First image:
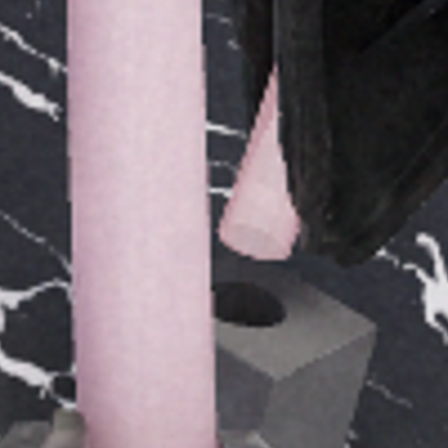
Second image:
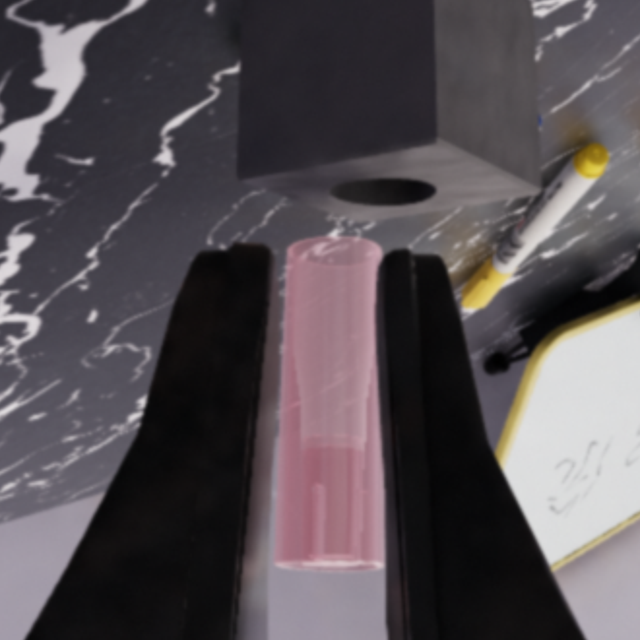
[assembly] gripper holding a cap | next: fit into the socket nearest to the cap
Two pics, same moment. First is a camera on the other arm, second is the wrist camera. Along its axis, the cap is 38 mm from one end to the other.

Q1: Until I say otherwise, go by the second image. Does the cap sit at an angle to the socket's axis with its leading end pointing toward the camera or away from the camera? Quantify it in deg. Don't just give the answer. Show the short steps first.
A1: If it were straight, the cap would be seen about 78° from end-on
It's seen about 71° from end-on
Its rear end leans 78 - 71 = 7° toward the camera, so its leading end points away from the camera
=> away, 7°
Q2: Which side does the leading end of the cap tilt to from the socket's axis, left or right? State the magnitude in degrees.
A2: right, 1°
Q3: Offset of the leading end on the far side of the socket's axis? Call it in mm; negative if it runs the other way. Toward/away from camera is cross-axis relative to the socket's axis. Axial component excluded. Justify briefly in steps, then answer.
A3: The second image: leading end at (336, 251), socket at (383, 192)
The first image: leading end at (253, 241), socket at (243, 304)
Let g be the gap along the axis, d the offset away from the second image's camera, and s the offset to the right in the second image
s ≈ -5.9 mm
In the second image it looks 7.2 mm out along the axis: 0.97 g + 0.26 d = 7.2
In the first image it looks -0.7 mm across the axis (right is positive): -0.92 d + 0.4 s = -0.7
Solving: g = 7.9 mm, d = -1.8 mm
=> -1.8
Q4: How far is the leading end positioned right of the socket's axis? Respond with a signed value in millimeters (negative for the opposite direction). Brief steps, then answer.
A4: Leading end at (336, 251), socket at (383, 192)
Gap along the axis ≈ 8.0 mm
Pushed straight in, it lands at (336, 188)
Its miss has a component of 47.5 px left
Scale that way ≈ 8.0 px/mm
Offset = 47.5 / 8.0 = 5.9 mm
=> -5.9
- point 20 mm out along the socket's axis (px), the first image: (269, 192)
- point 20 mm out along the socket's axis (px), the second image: (384, 350)
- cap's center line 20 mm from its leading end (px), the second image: (333, 411)
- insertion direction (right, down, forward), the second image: [0.00, -0.95, 0.30]
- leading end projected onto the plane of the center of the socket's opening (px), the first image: (243, 284)
